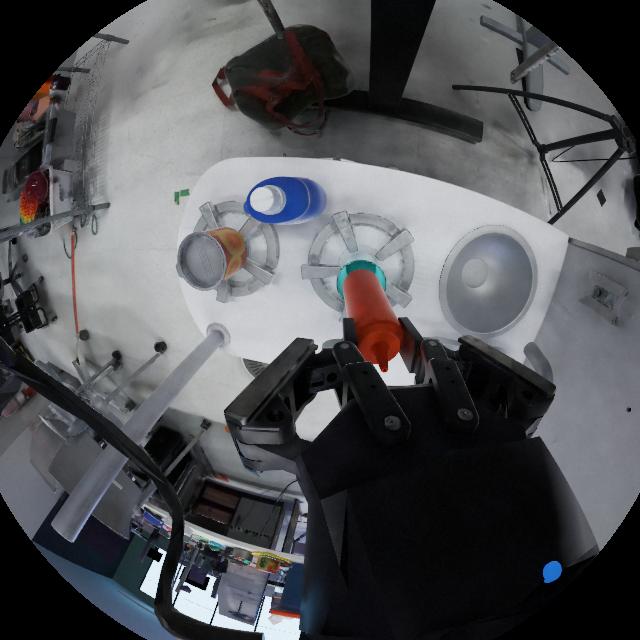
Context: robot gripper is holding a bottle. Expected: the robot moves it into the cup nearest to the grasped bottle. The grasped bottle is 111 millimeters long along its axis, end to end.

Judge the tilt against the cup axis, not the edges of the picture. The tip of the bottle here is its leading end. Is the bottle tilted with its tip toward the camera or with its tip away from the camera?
It's tilted 7° with its tip toward the camera.
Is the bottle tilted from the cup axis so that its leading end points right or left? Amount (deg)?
Left, 7°
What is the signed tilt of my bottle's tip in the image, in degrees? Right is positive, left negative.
-7°
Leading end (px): (361, 286)
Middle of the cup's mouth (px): (361, 284)
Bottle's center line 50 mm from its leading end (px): (370, 314)
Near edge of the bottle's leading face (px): (361, 268)
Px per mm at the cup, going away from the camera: 1.0
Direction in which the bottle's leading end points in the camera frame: [0.01, -0.53, 0.85]
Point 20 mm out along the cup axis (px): (361, 291)
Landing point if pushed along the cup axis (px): (361, 284)
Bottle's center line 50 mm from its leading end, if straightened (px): (361, 307)
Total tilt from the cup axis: 10°
